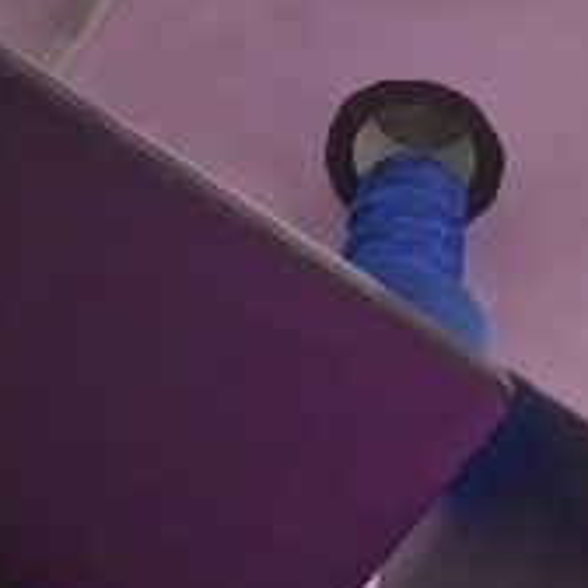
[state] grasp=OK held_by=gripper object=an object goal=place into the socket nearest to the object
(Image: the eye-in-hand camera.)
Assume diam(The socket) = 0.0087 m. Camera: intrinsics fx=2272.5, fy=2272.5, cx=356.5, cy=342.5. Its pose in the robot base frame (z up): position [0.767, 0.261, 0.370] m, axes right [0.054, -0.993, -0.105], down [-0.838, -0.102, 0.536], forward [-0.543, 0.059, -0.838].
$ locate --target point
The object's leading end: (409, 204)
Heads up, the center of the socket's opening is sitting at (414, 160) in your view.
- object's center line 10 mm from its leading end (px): (402, 272)
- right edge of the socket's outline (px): (475, 171)
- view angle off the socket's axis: 28°
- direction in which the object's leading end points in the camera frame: [0.07, -0.51, 0.86]
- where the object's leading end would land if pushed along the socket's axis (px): (410, 197)
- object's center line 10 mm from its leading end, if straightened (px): (396, 276)
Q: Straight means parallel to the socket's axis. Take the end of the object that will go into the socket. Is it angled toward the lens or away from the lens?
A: Away from the lens
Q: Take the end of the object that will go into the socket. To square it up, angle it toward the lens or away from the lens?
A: Toward the lens
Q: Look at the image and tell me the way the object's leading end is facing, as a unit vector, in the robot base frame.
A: [-0.03, 0.04, -1.00]
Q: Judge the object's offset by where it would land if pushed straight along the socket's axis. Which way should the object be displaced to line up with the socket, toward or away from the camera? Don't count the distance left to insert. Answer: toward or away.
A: toward
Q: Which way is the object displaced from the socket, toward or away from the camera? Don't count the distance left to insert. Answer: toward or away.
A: away
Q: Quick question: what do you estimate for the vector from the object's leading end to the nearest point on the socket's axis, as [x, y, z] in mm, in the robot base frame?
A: [3.0, 0.0, 0.0]
